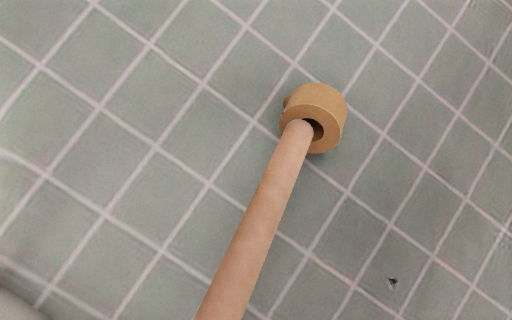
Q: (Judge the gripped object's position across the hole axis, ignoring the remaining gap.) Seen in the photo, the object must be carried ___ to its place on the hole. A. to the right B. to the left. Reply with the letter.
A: A
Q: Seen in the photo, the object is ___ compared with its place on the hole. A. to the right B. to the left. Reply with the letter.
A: B
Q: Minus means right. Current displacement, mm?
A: 4 mm
